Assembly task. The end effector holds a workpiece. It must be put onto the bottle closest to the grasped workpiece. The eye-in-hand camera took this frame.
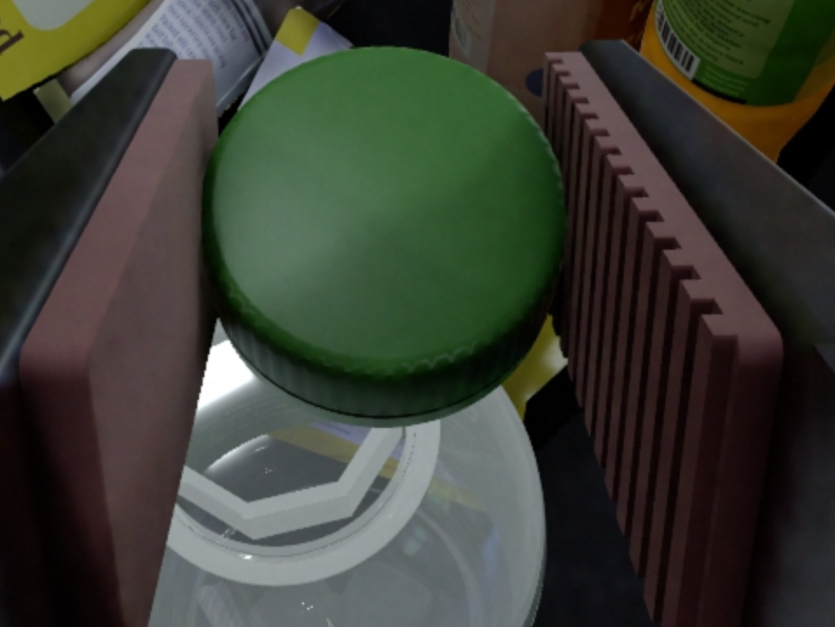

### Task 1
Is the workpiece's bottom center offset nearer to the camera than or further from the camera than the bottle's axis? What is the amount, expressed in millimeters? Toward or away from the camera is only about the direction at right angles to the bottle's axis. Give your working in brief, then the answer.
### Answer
Bottom at (382, 264), bottle at (269, 389)
Gap along the axis ≈ 8.0 mm
Pushed straight on, it lands at (382, 302)
Its miss has a component of 72.2 px further from the camera
Scale that way ≈ 10.36 px/mm
Offset = 72.2 / 10.36 = 7.0 mm
Final answer: further, 7.0 mm
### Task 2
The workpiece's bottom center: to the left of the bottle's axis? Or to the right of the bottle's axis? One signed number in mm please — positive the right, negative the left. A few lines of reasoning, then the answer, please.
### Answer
Bottom at (382, 264), bottle at (269, 389)
Gap along the axis ≈ 8.0 mm
Pushed straight on, it lands at (382, 302)
Its miss has a component of 123.5 px to the right
Scale that way ≈ 11.13 px/mm
Offset = 123.5 / 11.13 = 11.1 mm
Final answer: +11.1
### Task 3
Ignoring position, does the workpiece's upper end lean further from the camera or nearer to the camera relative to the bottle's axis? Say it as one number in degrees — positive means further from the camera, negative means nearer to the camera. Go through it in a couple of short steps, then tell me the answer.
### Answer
If it were straight, the workpiece would be seen about 25° from end-on
It's seen about 25° from end-on
Its upper end leans 25 - 25 = 0°
Final answer: 0
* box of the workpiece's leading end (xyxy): [211, 114, 553, 427]
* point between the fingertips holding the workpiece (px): (379, 170)
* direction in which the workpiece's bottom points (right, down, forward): [-0.01, 0.31, 0.95]
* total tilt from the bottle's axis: 1°
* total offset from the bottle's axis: 13.1 mm
